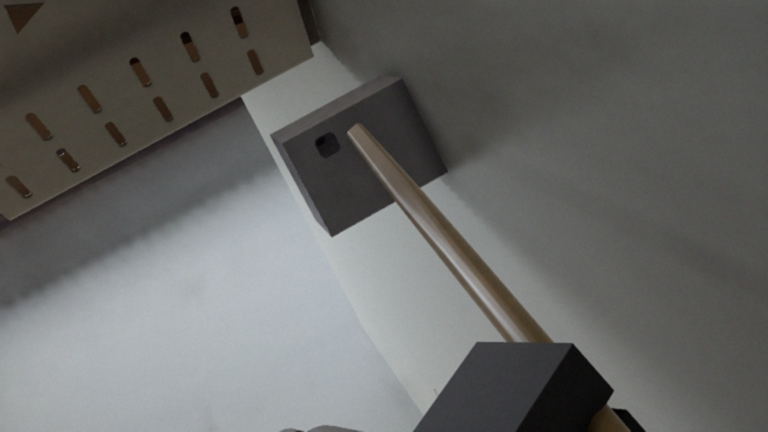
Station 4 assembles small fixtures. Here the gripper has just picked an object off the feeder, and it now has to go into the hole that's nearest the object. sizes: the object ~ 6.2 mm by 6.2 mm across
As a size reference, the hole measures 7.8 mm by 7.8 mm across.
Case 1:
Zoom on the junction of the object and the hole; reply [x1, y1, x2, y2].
[300, 60, 400, 160]
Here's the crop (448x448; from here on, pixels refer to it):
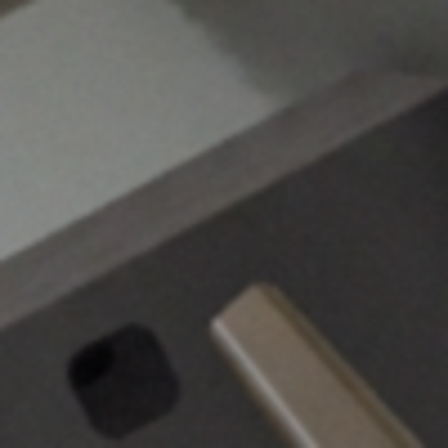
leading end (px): (259, 332)
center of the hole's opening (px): (124, 381)
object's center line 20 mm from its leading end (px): (297, 378)
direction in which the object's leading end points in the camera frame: [-0.16, -0.24, 0.96]
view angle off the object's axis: 12°

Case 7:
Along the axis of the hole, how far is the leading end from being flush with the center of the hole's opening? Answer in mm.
Can't tell exactly from nearly end-on: probably 11 to 45 mm. A side view would help.
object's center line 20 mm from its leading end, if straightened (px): (322, 358)
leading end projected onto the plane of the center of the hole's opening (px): (190, 304)

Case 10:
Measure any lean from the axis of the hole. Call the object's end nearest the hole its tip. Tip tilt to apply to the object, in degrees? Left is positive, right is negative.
+5°

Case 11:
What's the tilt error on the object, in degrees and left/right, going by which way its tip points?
5° right

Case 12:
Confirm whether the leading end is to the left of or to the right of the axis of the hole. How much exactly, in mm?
right, 5.3 mm

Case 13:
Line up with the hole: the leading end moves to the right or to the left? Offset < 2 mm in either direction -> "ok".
left

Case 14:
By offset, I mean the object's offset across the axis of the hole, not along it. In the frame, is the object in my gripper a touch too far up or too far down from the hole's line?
up

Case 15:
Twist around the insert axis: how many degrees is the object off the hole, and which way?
16°, counterclockwise

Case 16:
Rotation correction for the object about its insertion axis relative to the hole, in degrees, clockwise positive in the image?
+16

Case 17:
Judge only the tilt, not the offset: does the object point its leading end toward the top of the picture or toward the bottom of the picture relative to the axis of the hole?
up

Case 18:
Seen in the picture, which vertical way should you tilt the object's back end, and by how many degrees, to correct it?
Up, 4°
